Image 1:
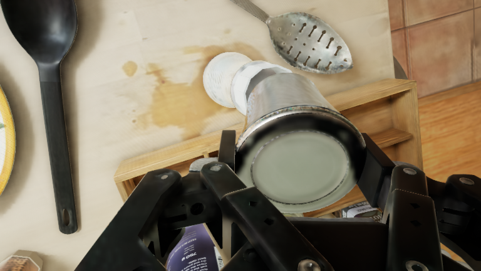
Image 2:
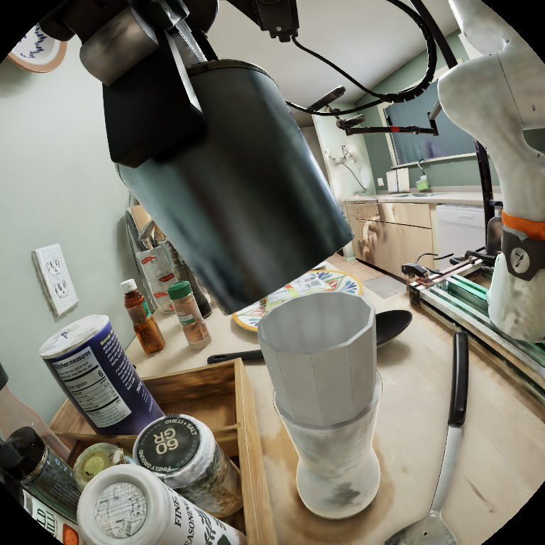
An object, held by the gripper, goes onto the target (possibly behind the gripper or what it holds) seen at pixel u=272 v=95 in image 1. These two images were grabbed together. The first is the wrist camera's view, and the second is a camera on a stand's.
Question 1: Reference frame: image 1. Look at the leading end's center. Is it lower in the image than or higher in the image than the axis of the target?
lower
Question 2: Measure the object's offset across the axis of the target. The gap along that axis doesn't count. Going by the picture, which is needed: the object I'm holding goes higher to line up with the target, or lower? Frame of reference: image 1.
higher
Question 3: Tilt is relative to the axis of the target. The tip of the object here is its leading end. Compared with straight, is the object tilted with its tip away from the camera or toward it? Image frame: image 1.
It's tilted with its tip away from the camera.
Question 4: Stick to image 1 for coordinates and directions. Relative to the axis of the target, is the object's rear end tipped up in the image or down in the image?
down
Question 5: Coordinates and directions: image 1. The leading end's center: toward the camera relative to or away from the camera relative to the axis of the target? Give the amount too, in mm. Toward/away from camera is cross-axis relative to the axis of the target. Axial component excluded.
away, 4 mm
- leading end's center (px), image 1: (283, 107)
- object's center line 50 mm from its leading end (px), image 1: (295, 155)
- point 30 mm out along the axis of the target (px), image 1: (288, 101)
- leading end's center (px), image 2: (289, 275)
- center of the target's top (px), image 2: (314, 316)
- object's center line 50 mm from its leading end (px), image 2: (211, 151)
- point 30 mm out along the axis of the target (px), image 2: (297, 230)
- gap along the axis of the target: 17 mm
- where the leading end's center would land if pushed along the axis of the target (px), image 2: (299, 321)
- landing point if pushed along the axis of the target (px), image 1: (275, 103)
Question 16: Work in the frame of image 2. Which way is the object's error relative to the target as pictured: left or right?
Left
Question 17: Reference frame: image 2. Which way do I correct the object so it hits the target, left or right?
right
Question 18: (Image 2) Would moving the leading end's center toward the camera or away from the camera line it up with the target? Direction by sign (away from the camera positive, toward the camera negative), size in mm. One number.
1
